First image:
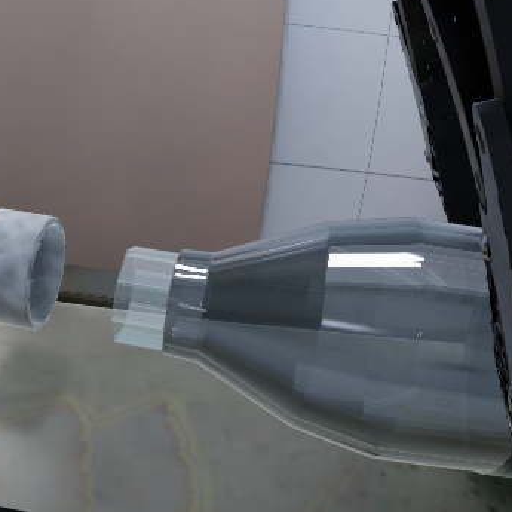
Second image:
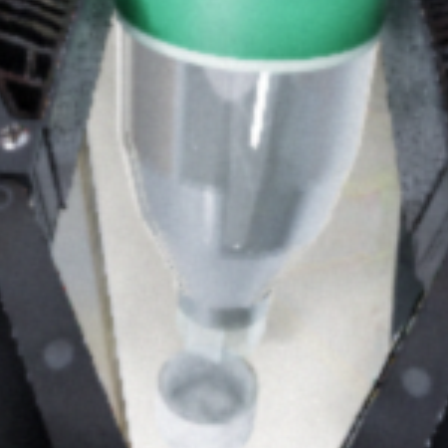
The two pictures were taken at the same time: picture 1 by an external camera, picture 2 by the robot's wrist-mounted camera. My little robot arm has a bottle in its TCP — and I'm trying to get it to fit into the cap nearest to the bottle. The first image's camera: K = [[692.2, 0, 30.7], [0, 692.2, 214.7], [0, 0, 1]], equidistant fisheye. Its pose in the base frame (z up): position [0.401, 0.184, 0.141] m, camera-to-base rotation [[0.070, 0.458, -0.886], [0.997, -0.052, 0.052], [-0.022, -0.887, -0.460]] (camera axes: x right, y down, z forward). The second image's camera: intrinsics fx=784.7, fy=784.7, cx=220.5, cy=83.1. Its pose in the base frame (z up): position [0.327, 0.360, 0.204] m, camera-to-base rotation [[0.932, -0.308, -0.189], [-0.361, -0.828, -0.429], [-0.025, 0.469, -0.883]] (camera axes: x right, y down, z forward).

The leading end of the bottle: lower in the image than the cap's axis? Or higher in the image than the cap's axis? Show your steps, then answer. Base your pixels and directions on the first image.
Leading end at [124, 293], cap at [47, 274]
Gap along the axis ≈ 20.3 mm
Pushed straight in, it lands at [44, 278]
Its miss has a component of 4.8 px toward the bottom of the picture
Scale that way ≈ 4.02 px/mm
Offset = 4.8 / 4.02 = 1.2 mm
Answer: lower

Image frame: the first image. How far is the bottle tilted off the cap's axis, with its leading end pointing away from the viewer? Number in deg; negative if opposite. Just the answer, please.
0

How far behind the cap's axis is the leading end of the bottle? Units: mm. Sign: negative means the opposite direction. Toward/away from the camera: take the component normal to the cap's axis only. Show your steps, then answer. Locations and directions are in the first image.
The first image: leading end at [124, 293], cap at [47, 274]
The second image: leading end at [220, 328], cap at [208, 381]
Let g be the gap along the axis, d the offset away from the first image's camera, and s the offset downward in the first image
s ≈ 1.2 mm
In the first image it looks 19.0 mm out along the axis: 0.95 g + 0.3 d = 19.0
In the second image it looks 1.9 mm across the axis (right is positive): -0.85 d + 0.53 s = 1.9
Solving: g = 20.5 mm, d = -1.5 mm
Answer: -1.5
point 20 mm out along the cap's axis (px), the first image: [125, 288]
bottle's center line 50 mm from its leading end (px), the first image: [331, 327]
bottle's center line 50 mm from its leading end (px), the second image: [233, 176]
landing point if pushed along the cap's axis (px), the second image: [215, 381]
